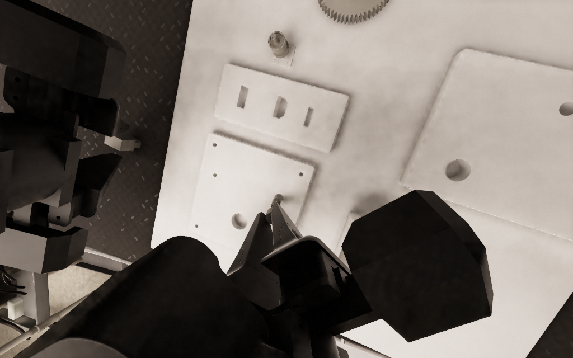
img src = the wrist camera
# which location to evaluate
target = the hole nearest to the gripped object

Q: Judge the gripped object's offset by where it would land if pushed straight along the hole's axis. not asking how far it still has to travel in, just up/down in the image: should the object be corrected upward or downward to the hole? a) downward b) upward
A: b
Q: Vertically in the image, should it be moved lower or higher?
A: Higher
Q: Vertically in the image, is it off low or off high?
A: Low
